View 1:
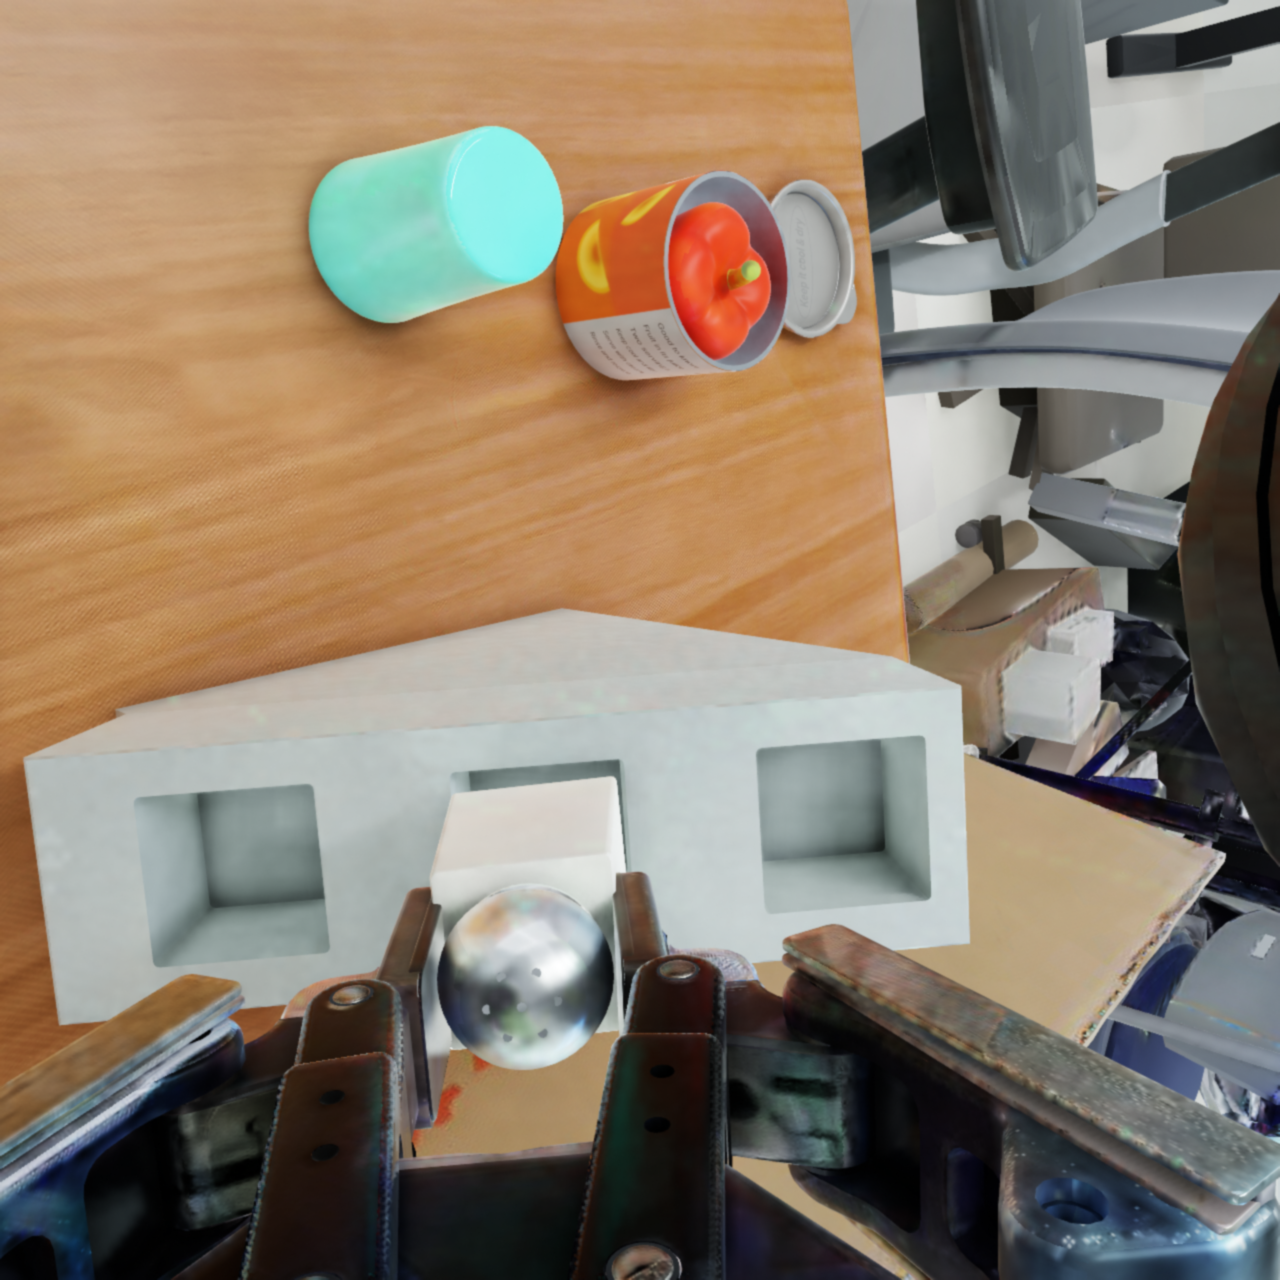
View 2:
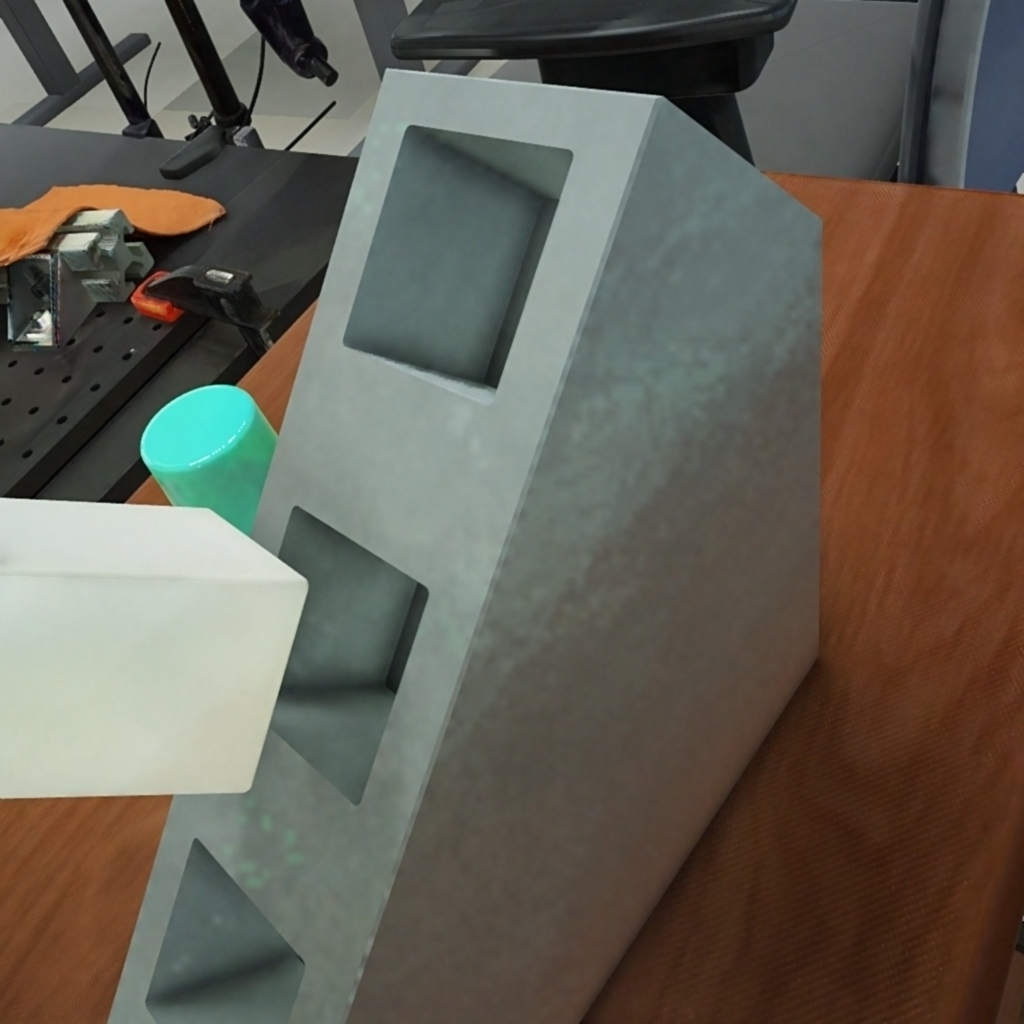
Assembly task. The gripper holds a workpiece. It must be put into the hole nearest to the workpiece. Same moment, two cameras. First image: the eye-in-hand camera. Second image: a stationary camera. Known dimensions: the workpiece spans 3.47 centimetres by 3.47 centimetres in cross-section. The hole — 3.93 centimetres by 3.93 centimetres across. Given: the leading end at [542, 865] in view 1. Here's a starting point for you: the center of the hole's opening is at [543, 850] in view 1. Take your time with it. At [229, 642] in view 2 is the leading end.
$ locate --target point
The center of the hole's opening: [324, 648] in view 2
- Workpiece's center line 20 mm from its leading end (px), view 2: [105, 640]
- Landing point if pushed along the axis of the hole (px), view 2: [317, 640]
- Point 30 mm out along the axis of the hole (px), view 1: [538, 895]

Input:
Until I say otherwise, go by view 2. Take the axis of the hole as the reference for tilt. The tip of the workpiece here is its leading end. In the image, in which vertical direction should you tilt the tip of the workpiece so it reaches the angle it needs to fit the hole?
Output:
Up
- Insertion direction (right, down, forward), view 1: [-0.06, -0.11, 0.99]

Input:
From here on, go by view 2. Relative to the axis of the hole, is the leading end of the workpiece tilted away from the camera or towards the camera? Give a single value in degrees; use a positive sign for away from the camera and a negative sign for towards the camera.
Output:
-4

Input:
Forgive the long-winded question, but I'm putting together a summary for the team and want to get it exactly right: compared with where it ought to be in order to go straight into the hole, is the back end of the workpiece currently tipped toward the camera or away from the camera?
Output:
Away
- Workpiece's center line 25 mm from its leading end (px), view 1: [537, 898]
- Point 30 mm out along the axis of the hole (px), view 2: [165, 653]

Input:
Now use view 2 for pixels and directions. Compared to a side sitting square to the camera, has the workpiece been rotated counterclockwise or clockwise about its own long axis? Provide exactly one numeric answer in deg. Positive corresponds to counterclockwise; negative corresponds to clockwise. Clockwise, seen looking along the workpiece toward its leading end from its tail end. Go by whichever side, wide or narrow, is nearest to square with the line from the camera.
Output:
-24
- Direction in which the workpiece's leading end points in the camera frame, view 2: [0.70, 0.11, 0.71]

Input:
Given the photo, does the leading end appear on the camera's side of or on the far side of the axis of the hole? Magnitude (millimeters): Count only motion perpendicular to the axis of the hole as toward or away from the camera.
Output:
Far side, 1.8 mm

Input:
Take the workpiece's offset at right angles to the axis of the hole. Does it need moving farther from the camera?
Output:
No.

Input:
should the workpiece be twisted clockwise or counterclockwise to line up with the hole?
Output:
clockwise

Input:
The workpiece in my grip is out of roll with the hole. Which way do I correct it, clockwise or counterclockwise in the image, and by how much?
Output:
Clockwise, by 2°.

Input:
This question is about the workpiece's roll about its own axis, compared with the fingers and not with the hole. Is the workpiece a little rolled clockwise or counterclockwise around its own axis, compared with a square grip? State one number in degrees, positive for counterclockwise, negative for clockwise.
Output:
2

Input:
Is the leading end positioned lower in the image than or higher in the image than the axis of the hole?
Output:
Higher

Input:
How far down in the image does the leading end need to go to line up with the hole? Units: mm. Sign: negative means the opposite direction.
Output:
1.4
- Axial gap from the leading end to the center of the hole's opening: 17.9 mm
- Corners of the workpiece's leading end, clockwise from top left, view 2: [209, 506], [312, 581], [251, 795], [159, 692]
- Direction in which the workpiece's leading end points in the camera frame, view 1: [-0.06, -0.03, 1.00]
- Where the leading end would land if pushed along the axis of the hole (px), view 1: [544, 840]
